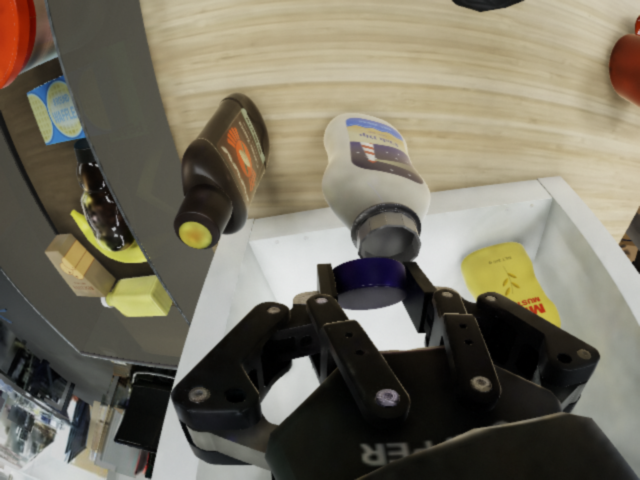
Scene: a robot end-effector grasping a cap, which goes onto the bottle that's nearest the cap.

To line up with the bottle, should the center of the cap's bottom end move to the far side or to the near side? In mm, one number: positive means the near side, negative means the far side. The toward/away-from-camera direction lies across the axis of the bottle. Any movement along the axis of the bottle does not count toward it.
+4.6

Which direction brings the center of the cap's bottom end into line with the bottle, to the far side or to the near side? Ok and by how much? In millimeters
4.6 mm to the near side

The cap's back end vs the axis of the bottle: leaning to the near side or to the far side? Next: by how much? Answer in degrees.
19.7 degrees to the far side

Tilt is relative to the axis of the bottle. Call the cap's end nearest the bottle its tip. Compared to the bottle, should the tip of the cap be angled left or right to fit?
Left.

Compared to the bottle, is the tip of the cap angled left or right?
Right.

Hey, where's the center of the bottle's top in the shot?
(389, 249)

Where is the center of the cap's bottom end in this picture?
(367, 273)

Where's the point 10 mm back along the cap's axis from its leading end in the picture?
(368, 291)

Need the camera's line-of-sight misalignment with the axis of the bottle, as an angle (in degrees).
44.3

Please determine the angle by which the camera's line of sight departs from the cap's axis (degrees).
67.6

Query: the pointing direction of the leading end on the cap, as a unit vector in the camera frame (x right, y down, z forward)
[-0.03, -0.87, 0.48]

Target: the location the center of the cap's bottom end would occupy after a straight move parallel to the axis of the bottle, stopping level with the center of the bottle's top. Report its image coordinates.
(365, 259)
